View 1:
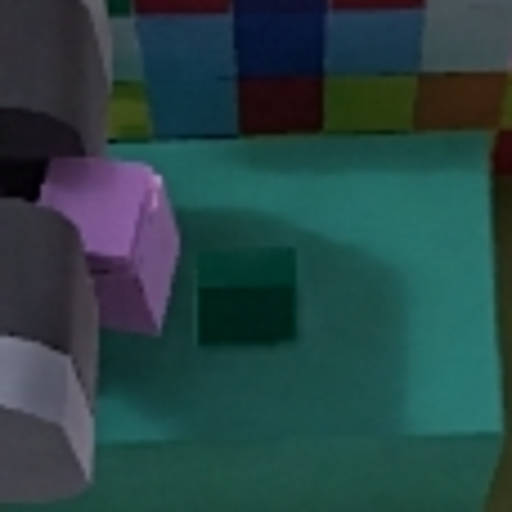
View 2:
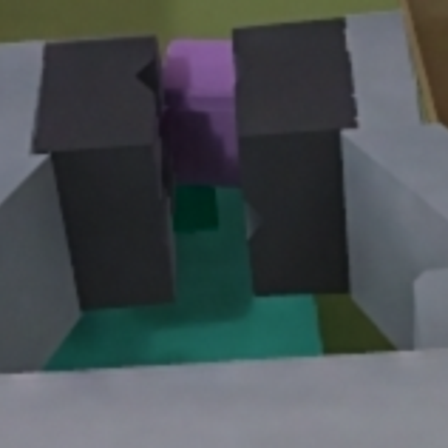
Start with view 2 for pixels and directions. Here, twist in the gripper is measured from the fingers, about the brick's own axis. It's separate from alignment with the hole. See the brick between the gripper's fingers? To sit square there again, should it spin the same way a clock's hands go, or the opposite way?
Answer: It should spin the opposite way to a clock's hands, by 9°.
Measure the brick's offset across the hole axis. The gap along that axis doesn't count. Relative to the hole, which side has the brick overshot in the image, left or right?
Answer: Right
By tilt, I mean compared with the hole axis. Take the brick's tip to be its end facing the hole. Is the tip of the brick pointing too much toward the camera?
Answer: No
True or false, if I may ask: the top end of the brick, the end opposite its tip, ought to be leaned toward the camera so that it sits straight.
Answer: False
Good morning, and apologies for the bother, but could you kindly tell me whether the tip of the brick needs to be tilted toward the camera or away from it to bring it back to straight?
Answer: Toward
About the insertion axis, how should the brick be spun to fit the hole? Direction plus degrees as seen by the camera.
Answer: CCW 12°
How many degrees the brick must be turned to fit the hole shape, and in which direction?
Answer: 12° counterclockwise
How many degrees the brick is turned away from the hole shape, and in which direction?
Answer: 12° clockwise
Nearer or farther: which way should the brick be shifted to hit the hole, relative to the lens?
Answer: Farther
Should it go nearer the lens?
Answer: No
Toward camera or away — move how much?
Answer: 9.0 mm away from the camera.
